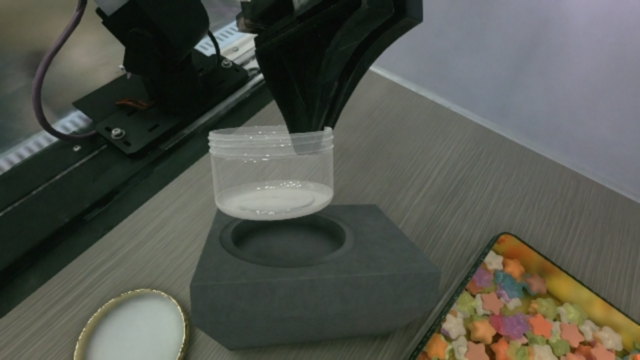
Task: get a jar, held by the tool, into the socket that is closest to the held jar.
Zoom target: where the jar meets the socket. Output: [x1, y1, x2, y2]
[100, 90, 370, 360]
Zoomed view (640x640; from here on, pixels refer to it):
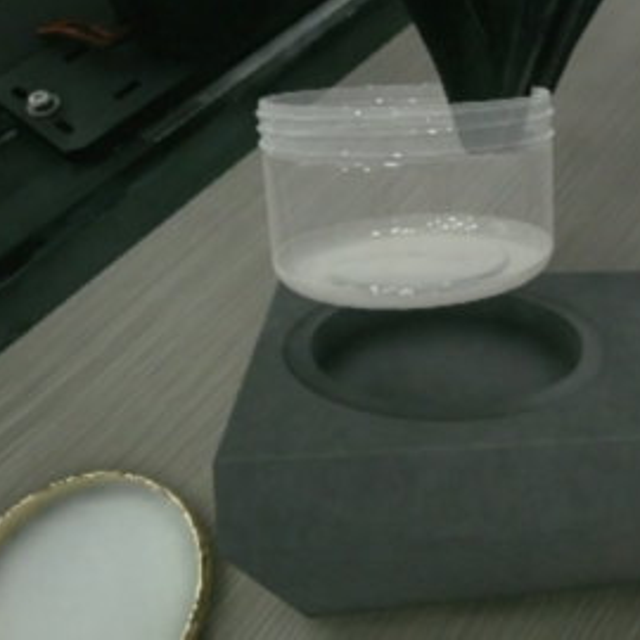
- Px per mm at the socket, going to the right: 3.3
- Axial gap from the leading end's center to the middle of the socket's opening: 22 mm
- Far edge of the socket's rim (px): [447, 288]
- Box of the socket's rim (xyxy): [310, 288, 583, 405]
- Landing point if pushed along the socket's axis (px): [416, 335]

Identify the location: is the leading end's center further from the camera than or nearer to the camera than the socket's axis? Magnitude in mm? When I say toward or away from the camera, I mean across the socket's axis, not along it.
Further, 2 mm

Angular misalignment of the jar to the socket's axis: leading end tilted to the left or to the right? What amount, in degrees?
Right, 4°

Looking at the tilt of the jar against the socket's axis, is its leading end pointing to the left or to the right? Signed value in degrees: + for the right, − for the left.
4
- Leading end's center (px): [417, 268]
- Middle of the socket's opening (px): [449, 337]
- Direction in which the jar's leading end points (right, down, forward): [0.02, 0.97, 0.23]
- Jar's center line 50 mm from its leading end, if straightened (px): [419, 101]
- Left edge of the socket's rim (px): [311, 337]

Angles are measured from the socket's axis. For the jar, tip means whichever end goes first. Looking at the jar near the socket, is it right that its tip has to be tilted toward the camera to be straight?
No
